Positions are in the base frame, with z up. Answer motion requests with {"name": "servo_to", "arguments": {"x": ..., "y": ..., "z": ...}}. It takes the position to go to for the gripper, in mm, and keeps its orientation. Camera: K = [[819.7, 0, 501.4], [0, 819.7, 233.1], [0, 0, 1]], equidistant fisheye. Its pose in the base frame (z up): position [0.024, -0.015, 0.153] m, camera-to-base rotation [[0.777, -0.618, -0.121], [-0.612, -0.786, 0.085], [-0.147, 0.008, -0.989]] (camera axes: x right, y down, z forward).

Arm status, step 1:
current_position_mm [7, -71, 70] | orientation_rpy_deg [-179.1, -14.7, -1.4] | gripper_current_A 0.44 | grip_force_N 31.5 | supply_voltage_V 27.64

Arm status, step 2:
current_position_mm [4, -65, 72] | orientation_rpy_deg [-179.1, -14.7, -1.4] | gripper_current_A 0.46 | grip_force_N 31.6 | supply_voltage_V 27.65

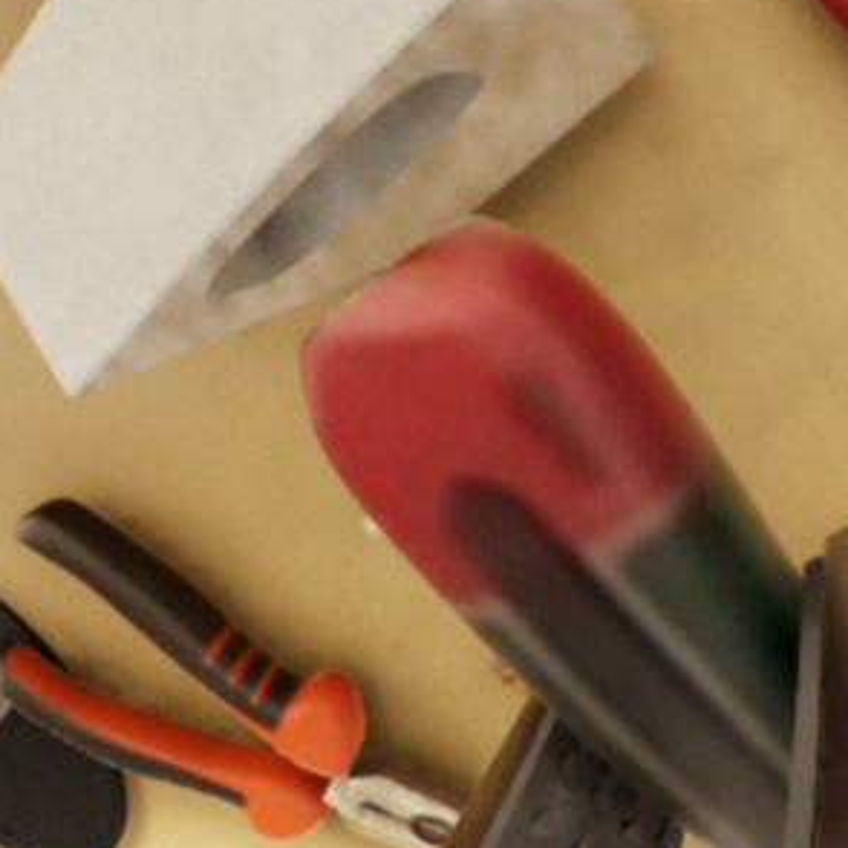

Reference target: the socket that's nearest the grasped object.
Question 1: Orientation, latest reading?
[-179.1, -14.7, -1.4]
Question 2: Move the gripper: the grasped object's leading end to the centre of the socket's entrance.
{"name": "servo_to", "arguments": {"x": 5, "y": -55, "z": 68}}
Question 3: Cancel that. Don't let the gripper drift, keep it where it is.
{"name": "servo_to", "arguments": {"x": 4, "y": -65, "z": 72}}
